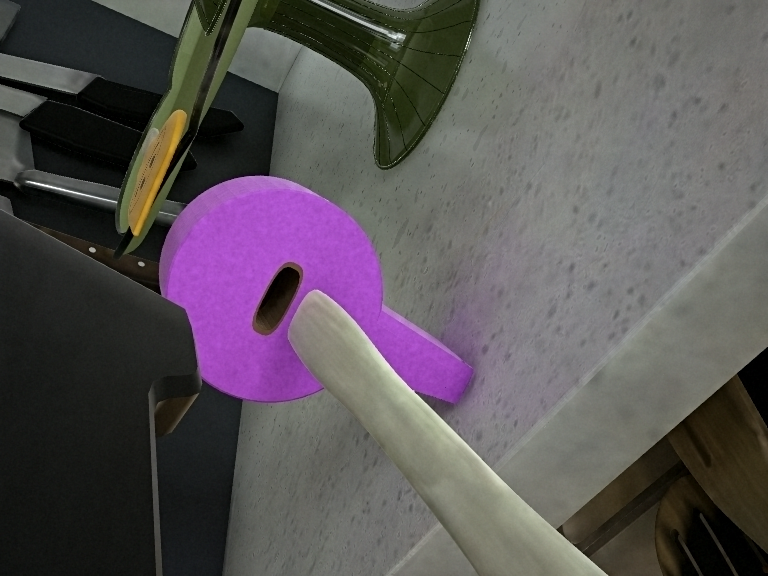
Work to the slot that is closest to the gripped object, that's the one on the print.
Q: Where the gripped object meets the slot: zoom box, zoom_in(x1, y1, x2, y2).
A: zoom_in(210, 210, 380, 380)
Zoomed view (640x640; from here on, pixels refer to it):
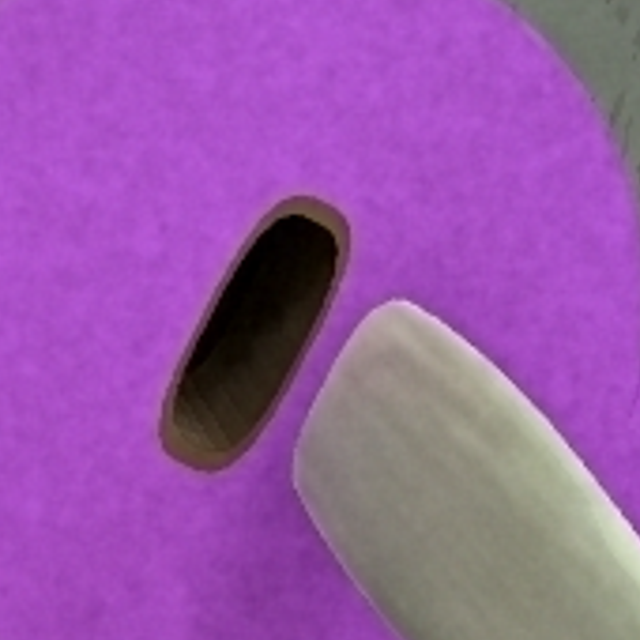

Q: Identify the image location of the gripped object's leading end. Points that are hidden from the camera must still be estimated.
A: [347, 384]

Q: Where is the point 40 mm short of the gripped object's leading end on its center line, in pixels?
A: [482, 544]

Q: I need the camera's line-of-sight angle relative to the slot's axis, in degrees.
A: 16°

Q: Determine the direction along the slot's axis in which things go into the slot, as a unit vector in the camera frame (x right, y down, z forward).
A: [-0.27, -0.22, 0.94]

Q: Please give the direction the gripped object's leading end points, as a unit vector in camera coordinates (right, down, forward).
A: [-0.33, -0.27, 0.91]

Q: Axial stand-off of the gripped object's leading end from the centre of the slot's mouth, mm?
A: 18.9 mm

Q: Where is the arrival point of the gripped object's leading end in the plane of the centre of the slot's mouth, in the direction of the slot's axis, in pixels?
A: [306, 333]

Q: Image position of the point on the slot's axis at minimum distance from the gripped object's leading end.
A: [293, 386]

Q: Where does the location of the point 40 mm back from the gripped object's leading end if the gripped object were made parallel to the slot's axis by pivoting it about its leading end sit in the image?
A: [453, 517]

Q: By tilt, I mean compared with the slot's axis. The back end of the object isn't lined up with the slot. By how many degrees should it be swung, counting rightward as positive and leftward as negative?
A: -3°

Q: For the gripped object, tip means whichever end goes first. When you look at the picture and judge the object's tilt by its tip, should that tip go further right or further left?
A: The tip should go further right.

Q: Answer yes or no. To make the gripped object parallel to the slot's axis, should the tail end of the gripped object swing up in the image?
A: Yes

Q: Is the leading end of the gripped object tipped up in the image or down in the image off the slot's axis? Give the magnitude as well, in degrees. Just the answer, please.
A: Up, 3°
